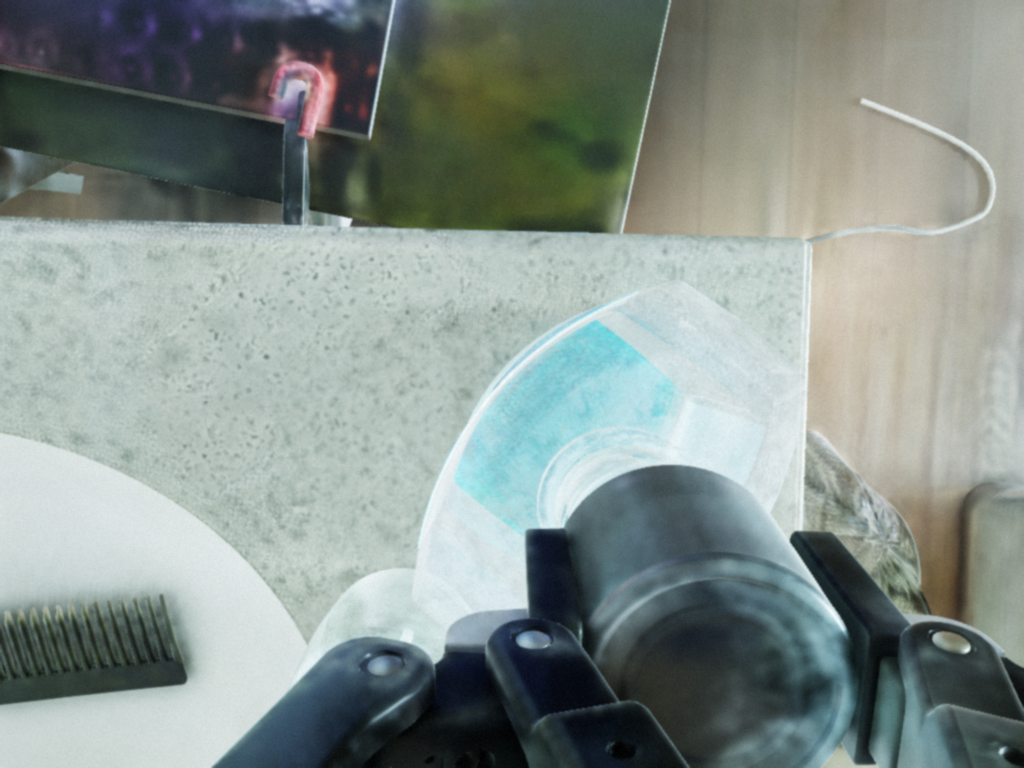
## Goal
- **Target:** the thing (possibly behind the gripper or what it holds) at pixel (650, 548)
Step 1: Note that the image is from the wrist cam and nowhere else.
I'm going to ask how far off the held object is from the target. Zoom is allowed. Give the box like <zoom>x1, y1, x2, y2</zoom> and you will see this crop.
<zoom>550, 330, 950, 730</zoom>
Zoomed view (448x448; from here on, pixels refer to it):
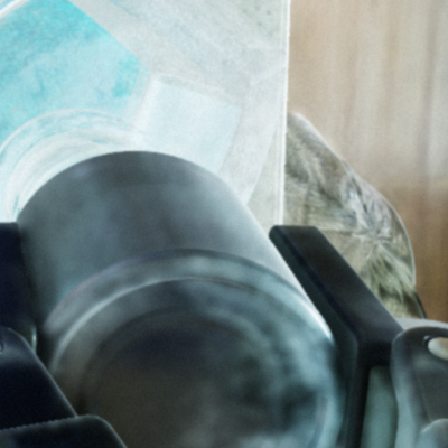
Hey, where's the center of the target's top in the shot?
(112, 244)
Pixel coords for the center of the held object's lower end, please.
(133, 270)
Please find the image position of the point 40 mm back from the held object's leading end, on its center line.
(185, 397)
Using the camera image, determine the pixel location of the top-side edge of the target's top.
(113, 149)
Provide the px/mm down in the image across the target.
5.4
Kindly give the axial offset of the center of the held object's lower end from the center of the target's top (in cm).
2.00 cm
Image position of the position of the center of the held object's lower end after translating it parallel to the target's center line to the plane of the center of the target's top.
(113, 243)
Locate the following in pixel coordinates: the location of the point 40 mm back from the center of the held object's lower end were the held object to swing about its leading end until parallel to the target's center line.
(191, 351)
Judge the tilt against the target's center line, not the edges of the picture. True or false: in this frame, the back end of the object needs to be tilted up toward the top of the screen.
True
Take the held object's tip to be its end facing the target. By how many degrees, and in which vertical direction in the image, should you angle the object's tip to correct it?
9° down
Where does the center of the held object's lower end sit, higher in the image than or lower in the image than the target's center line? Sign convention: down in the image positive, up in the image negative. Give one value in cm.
-0.03
